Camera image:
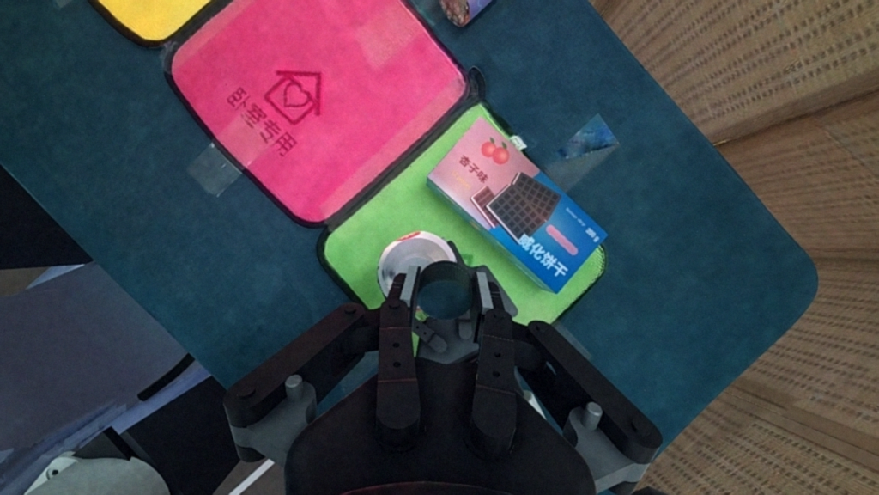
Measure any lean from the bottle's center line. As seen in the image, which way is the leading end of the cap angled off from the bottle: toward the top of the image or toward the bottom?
top
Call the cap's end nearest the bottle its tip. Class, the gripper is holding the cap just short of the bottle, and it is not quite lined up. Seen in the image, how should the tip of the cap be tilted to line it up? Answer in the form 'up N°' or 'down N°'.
down 32°
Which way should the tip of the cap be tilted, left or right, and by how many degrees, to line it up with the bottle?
Left, 6 degrees
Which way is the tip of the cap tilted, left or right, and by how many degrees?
Right, 6 degrees
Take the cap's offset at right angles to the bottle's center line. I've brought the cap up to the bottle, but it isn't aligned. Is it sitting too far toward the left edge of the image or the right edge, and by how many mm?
The right edge, 17.2 mm
